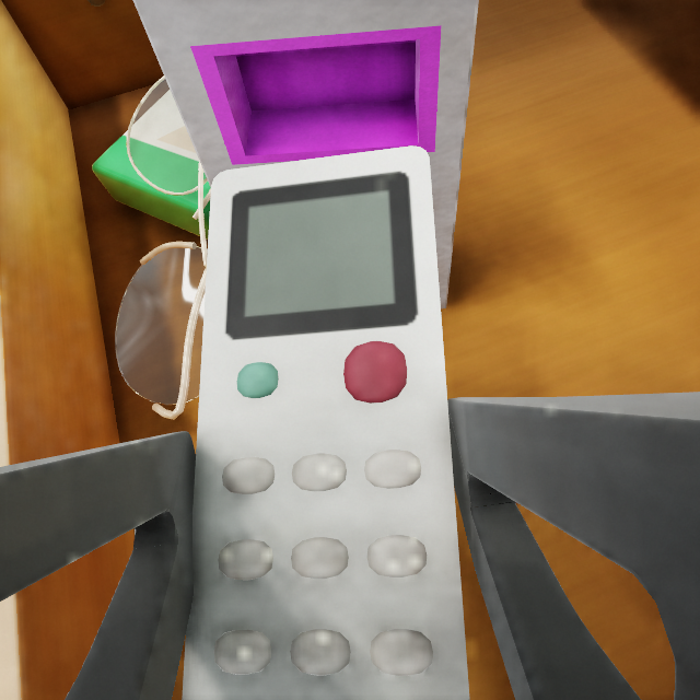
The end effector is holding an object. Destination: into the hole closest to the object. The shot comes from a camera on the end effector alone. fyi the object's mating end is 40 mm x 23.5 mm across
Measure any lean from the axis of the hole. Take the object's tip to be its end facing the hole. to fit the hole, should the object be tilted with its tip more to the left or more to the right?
right
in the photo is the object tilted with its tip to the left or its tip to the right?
left
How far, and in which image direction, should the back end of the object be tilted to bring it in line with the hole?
2.4° to the left
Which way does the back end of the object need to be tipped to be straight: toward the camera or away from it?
The back end needs to be tipped toward the camera.
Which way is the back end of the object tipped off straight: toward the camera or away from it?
The back end is tipped away from the camera.
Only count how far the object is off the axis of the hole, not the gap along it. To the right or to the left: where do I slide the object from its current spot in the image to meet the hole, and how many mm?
To the left, 2 mm
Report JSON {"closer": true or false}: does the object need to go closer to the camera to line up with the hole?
{"closer": false}
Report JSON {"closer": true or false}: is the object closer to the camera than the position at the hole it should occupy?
{"closer": true}
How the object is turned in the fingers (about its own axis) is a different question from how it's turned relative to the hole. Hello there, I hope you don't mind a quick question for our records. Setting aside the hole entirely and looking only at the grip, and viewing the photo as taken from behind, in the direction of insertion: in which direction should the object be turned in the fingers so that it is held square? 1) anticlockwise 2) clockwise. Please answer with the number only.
2
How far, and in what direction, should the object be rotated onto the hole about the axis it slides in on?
4.6 degrees clockwise
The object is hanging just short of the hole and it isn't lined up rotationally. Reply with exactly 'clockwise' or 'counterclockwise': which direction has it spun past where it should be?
counterclockwise
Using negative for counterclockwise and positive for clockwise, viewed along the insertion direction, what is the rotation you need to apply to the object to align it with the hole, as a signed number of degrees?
+4.6°
